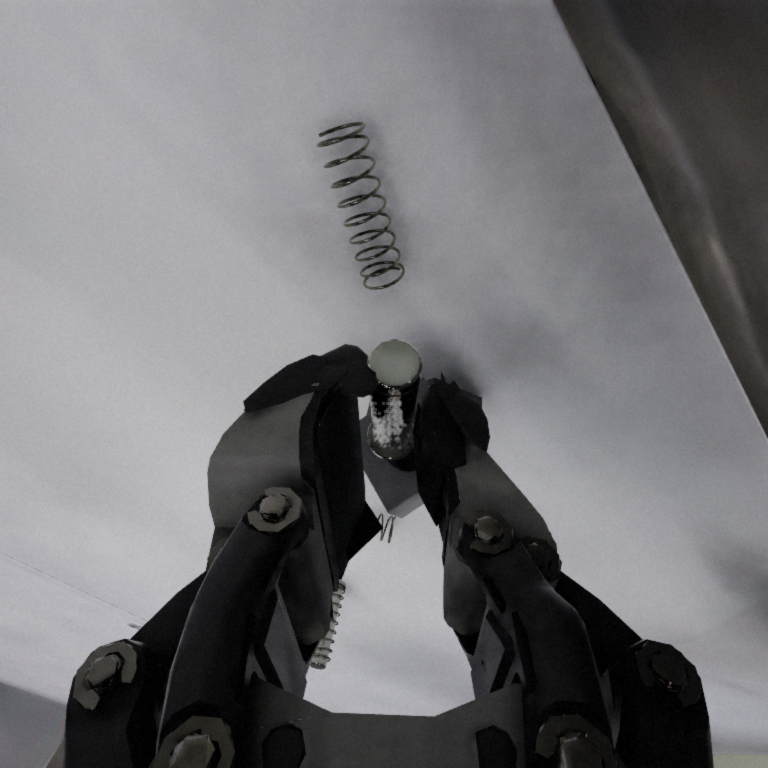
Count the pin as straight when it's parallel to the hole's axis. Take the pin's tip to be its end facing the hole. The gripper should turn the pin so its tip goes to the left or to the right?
So the tip goes to the right.
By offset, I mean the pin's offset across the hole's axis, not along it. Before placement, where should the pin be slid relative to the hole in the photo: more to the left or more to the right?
It should be slid more to the right.
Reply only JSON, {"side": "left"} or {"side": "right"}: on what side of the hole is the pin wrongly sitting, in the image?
{"side": "left"}
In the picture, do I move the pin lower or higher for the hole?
Move it higher in the picture.
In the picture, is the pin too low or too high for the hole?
It's too low in the picture.
